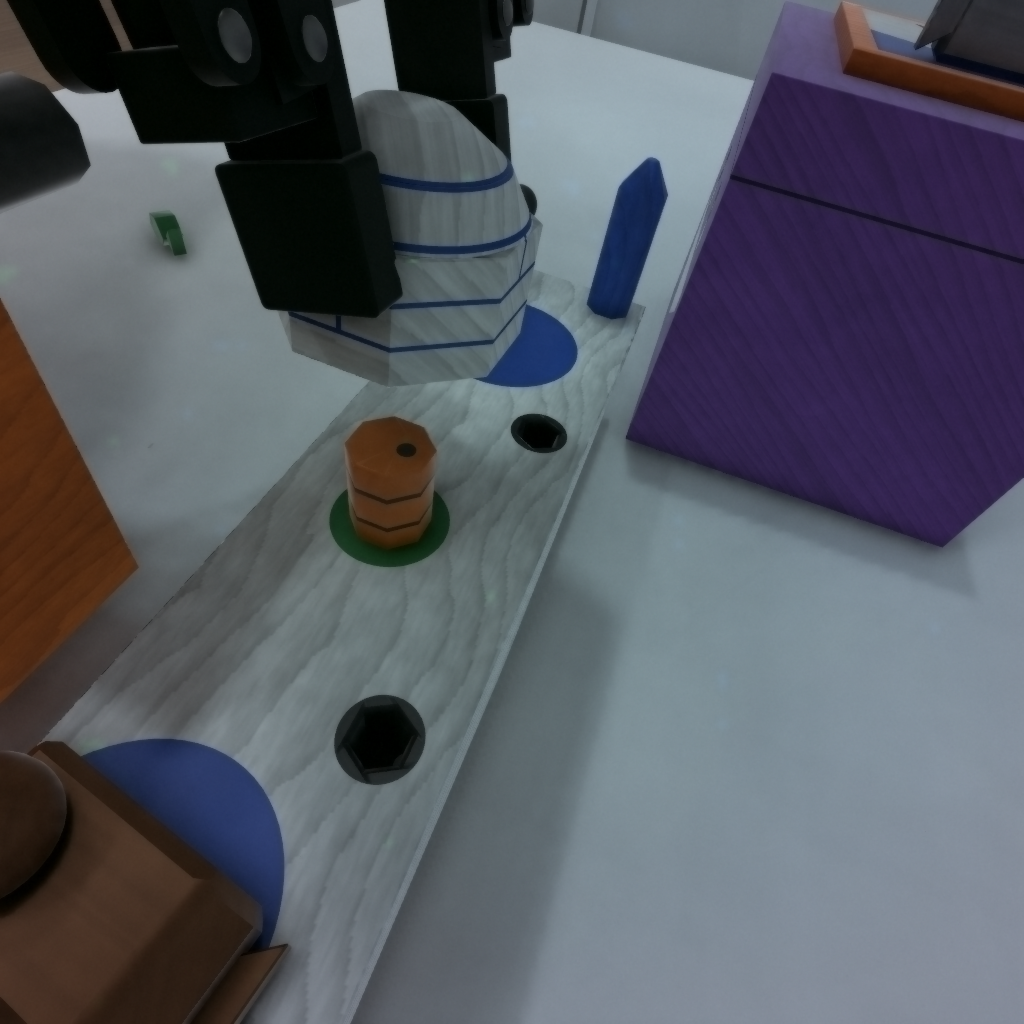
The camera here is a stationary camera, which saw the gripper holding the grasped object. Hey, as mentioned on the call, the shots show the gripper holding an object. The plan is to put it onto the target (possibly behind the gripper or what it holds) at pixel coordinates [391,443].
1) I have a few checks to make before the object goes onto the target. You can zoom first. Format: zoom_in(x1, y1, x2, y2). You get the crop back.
zoom_in(50, 100, 640, 690)
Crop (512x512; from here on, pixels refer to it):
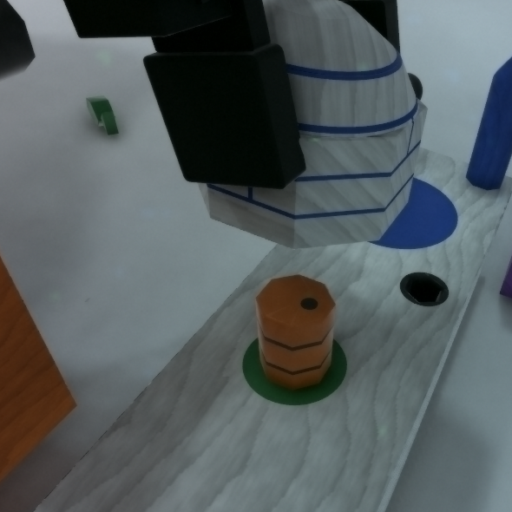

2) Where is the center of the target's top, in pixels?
(296, 298)

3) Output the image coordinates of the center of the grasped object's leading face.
(303, 188)

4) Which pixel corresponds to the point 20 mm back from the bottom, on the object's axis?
(309, 79)

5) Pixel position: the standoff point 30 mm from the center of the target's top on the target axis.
(296, 162)

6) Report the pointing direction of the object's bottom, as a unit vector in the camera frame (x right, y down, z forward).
[-0.18, 0.68, 0.71]

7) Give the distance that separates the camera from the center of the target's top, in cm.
10.9 cm

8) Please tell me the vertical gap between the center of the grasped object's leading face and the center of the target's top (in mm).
17.3

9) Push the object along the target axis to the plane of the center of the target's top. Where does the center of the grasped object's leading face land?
(302, 258)

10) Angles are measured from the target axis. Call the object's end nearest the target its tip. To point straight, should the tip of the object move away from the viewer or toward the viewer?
away

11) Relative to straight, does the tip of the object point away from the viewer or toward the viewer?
toward

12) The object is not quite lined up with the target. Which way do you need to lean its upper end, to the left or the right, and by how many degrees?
To the left, 2.2°

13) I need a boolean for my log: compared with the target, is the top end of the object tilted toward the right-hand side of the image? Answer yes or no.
yes

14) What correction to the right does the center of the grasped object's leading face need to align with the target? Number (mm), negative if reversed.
-1.3

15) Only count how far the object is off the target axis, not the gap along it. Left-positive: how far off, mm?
-1.3 mm

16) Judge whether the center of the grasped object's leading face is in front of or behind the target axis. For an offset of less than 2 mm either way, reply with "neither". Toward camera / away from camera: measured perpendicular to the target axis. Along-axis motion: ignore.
Behind

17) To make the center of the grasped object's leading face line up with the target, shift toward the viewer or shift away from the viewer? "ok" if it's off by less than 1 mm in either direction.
Toward

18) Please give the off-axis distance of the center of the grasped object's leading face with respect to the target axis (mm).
12.6
